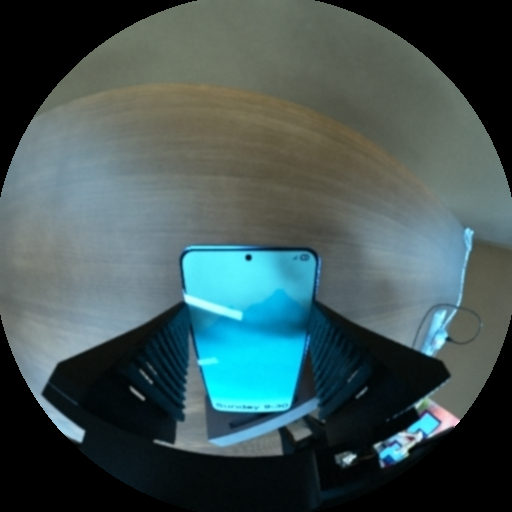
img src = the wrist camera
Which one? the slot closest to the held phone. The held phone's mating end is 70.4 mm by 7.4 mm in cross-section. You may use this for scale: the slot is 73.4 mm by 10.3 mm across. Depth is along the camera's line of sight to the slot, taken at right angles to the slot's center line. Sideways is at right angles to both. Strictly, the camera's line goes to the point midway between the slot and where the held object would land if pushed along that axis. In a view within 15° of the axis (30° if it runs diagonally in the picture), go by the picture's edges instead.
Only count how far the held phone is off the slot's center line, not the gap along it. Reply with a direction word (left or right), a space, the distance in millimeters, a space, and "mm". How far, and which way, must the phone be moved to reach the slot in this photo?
right 3.3 mm
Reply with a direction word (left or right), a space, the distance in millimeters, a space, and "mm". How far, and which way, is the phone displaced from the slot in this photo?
left 3.3 mm
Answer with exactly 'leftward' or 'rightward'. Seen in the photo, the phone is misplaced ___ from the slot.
leftward
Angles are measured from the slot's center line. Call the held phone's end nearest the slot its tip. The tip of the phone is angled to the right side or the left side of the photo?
It is angled to the left side.
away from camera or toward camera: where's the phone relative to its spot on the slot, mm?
away from camera, 3.3 mm
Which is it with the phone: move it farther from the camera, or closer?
Move it closer to the camera, 3.3 mm.
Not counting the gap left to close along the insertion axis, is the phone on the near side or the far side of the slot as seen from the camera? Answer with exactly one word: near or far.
far
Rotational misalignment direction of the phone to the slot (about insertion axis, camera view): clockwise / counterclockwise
clockwise
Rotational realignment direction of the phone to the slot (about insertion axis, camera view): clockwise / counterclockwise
counterclockwise
